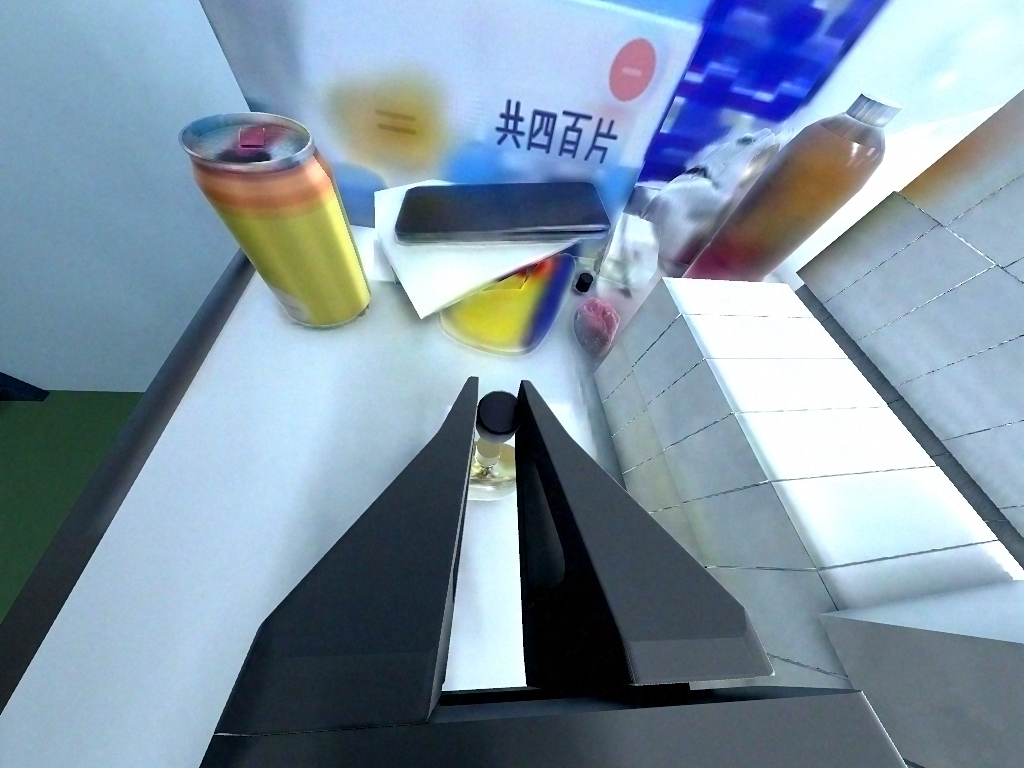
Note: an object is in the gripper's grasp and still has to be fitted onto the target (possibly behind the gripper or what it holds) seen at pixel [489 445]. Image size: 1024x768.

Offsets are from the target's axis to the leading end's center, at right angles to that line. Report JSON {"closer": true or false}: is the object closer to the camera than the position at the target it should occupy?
{"closer": true}
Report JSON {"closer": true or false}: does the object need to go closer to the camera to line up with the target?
{"closer": false}
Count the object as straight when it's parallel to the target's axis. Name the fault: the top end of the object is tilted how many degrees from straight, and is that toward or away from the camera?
8 degrees toward the camera
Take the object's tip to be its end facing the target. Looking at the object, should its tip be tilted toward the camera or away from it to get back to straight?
toward
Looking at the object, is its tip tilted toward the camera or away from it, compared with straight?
away
